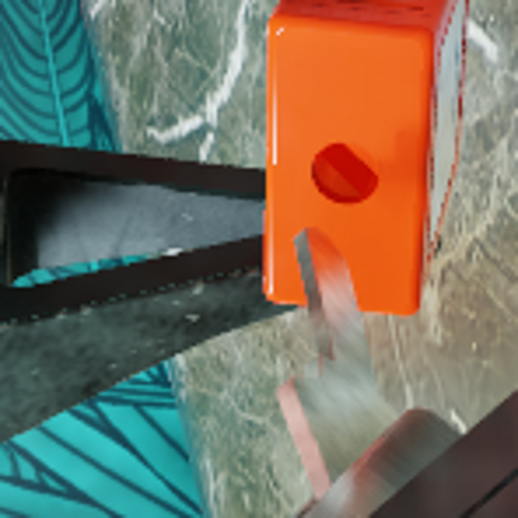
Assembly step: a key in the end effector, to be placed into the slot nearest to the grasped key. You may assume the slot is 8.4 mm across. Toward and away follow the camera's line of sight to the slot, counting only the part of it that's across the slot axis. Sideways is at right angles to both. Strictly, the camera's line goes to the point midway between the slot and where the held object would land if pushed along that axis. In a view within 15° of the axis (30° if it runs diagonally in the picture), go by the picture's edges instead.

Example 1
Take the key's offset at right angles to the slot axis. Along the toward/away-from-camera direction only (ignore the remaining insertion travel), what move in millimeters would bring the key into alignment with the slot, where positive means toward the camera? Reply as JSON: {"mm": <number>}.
{"mm": 3.4}
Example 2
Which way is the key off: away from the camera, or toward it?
away
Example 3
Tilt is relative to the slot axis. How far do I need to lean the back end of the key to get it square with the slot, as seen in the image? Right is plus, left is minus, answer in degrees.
-18°
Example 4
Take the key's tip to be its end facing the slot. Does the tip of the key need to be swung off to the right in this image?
Yes.
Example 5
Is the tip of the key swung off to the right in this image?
No.
